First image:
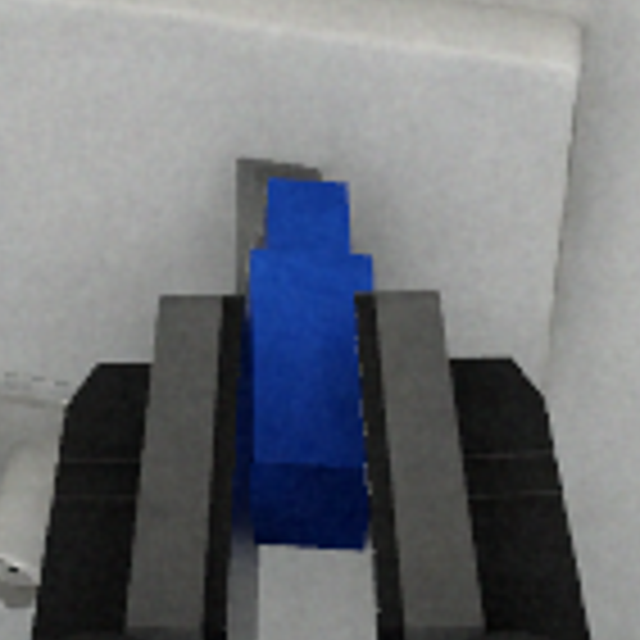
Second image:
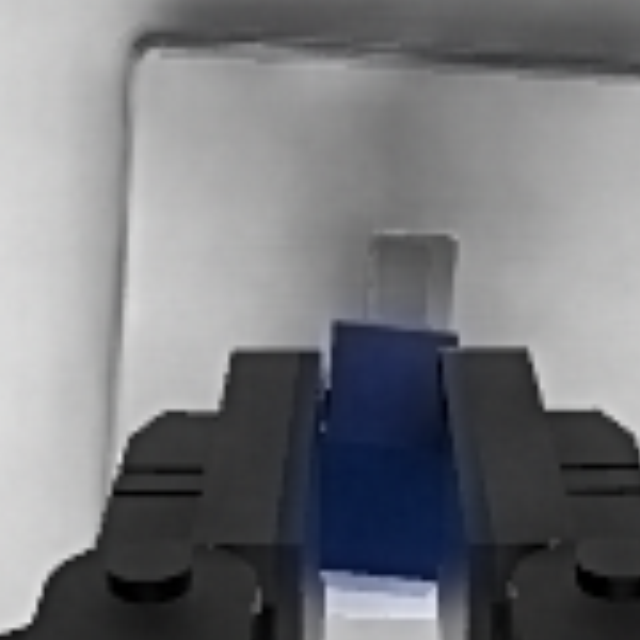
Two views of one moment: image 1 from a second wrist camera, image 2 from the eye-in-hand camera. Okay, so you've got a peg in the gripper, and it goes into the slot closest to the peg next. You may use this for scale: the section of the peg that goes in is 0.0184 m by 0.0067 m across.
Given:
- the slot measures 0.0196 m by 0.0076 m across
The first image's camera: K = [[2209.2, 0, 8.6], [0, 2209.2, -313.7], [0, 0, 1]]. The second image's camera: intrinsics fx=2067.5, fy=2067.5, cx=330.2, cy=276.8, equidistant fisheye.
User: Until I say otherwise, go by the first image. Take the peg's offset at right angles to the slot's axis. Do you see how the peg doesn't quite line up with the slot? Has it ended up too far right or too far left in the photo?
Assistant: It's ended up too far right.
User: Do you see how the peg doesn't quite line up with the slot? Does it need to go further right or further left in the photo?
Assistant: It needs to go further left.
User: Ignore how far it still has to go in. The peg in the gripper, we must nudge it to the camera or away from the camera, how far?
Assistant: Away from the camera, 6.3 mm.
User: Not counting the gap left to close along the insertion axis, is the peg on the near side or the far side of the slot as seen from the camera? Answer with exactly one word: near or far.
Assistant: near
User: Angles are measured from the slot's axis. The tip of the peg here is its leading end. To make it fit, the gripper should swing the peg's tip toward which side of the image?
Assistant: Right
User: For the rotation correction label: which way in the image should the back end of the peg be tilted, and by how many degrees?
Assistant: Left, 10°
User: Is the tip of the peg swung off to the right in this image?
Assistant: No.
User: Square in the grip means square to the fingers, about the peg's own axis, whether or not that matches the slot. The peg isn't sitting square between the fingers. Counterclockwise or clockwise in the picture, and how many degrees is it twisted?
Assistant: Clockwise, 7°
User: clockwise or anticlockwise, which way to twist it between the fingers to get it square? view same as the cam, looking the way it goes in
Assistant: anticlockwise
